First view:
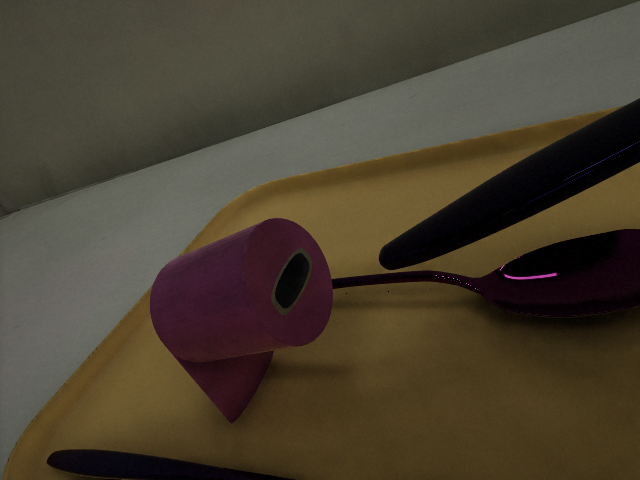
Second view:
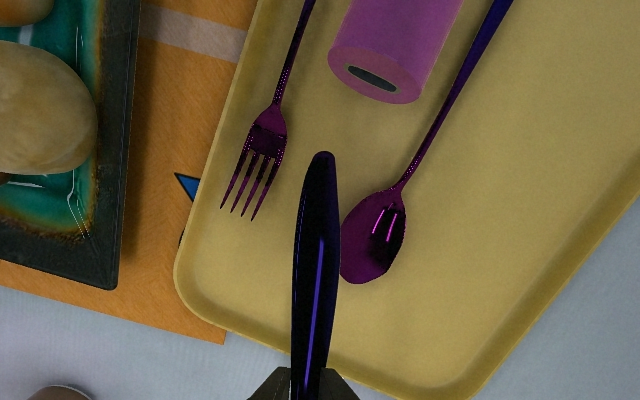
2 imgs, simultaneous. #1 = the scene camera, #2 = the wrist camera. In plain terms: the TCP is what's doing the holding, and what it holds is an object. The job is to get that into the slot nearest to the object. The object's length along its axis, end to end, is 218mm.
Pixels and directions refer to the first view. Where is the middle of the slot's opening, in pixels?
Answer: (293, 279)
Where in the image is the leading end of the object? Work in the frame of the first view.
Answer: (379, 262)
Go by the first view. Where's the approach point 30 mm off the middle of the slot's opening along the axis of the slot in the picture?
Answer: (383, 253)
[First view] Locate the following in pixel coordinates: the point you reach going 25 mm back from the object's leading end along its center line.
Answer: (481, 209)
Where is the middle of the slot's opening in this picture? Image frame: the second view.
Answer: (372, 79)
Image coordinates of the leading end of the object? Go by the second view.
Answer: (324, 150)
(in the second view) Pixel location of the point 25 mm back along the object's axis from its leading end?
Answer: (319, 217)
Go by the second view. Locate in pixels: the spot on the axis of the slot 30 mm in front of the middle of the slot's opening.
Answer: (338, 154)
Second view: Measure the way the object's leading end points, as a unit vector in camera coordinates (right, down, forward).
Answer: [0.08, -1.00, -0.06]
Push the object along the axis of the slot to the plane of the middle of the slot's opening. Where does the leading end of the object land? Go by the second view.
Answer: (360, 71)
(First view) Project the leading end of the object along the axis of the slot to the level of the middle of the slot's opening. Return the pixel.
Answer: (283, 288)
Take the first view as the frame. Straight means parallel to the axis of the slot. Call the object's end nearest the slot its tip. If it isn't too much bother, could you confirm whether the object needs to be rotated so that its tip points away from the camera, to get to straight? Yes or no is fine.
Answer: Yes
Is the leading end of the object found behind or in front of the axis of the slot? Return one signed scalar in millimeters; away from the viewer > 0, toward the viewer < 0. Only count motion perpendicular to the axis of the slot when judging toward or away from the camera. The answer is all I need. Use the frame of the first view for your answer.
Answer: -5.0
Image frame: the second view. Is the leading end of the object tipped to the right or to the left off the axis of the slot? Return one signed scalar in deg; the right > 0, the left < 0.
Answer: -19.8
